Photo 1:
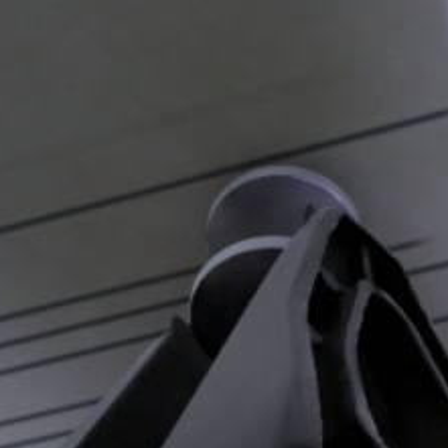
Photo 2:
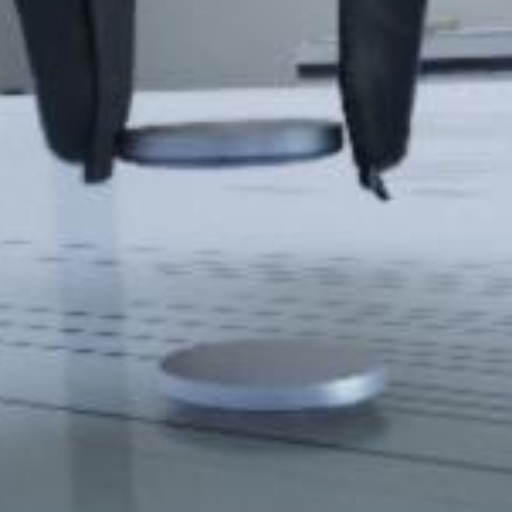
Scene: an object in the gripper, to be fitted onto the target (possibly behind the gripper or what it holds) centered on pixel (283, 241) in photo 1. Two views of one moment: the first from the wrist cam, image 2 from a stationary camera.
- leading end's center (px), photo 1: x=276, y=303
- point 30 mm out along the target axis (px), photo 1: x=269, y=388
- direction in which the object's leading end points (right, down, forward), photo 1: [0.03, -0.59, 0.81]
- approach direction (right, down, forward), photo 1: [0.03, -0.58, 0.82]
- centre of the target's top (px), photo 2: x=269, y=360
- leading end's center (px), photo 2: x=228, y=162
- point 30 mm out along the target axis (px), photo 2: x=248, y=26
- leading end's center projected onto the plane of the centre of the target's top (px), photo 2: x=241, y=365
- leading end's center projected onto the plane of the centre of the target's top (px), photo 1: x=284, y=220
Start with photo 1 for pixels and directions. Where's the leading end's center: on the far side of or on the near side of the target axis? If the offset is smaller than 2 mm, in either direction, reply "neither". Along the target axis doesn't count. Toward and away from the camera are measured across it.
near side
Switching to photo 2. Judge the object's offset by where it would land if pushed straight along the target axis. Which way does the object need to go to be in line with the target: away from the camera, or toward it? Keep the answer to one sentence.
It needs to go away from the camera.
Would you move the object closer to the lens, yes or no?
No
